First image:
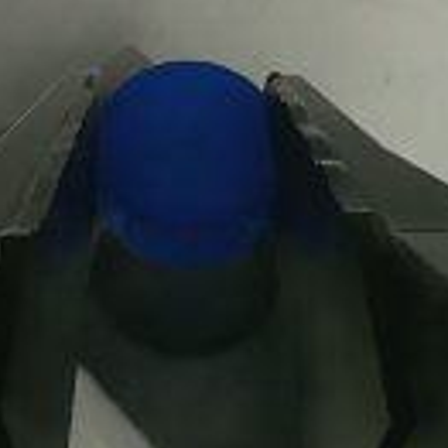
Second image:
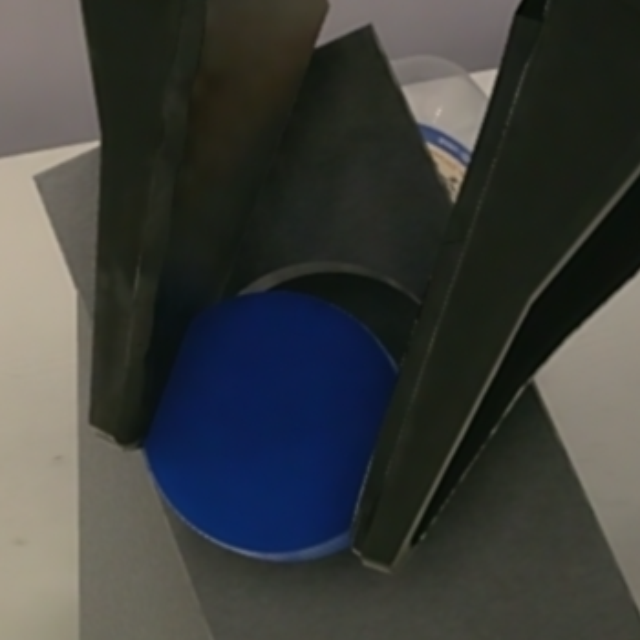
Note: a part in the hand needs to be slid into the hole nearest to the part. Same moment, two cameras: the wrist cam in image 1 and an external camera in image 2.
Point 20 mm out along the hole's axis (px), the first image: (187, 187)
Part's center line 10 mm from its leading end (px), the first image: (188, 141)
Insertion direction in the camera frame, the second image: [0.31, 0.19, 0.93]
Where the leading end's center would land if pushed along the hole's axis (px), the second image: (300, 441)
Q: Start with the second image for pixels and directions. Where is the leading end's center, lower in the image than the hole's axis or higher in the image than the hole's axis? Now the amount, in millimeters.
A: Lower, 6 mm
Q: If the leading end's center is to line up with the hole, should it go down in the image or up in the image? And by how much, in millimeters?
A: Up, 6 mm
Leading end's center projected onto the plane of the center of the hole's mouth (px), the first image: (186, 215)
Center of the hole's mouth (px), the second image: (322, 391)
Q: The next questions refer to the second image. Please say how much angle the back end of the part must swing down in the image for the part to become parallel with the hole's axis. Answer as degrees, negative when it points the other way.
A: 1
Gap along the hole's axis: 12 mm
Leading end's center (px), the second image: (284, 431)
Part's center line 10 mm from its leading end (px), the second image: (271, 421)
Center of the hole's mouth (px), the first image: (185, 253)
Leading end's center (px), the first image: (187, 176)
